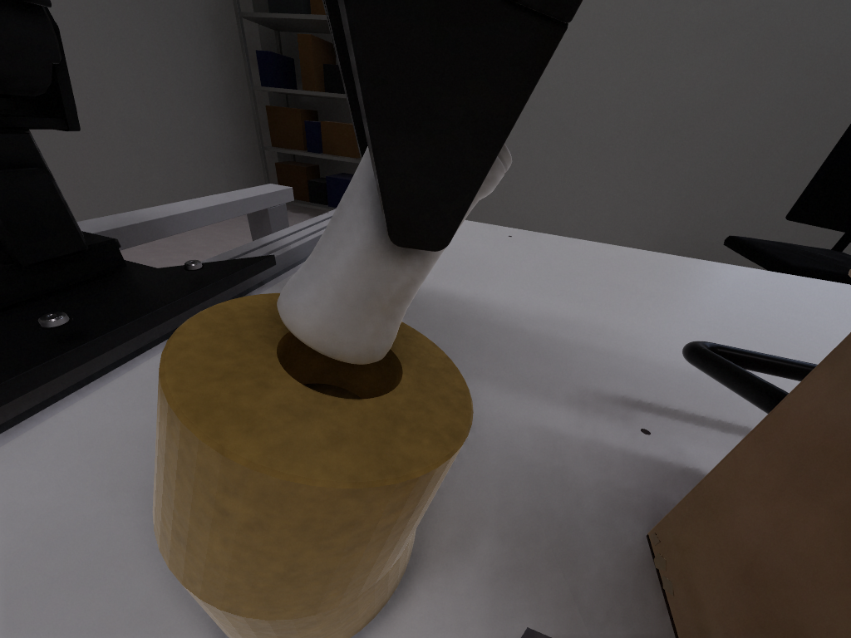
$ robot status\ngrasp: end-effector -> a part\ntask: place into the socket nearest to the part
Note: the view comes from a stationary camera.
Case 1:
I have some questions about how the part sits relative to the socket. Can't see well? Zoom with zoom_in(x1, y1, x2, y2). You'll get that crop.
zoom_in(200, 130, 500, 430)
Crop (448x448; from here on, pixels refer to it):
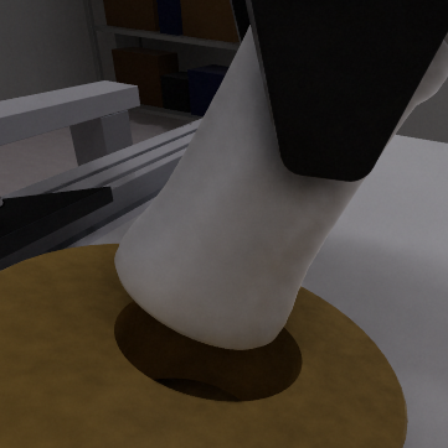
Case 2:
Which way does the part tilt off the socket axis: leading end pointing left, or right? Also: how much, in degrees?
Left, 13°
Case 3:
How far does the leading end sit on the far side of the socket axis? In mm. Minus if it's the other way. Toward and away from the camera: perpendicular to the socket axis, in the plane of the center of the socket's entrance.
6.2
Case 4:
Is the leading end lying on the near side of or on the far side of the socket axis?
Far side
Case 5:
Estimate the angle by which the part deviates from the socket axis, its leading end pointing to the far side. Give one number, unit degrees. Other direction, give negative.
-1
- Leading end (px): (200, 295)
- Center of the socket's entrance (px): (214, 338)
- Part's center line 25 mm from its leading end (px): (271, 173)
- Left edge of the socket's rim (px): (118, 313)
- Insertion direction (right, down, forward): [-0.35, 0.86, 0.37]
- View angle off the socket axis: 57°
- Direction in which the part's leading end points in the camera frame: [-0.54, 0.79, 0.29]
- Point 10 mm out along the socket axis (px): (230, 287)
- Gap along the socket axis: 3.7 mm
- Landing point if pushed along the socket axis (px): (195, 313)
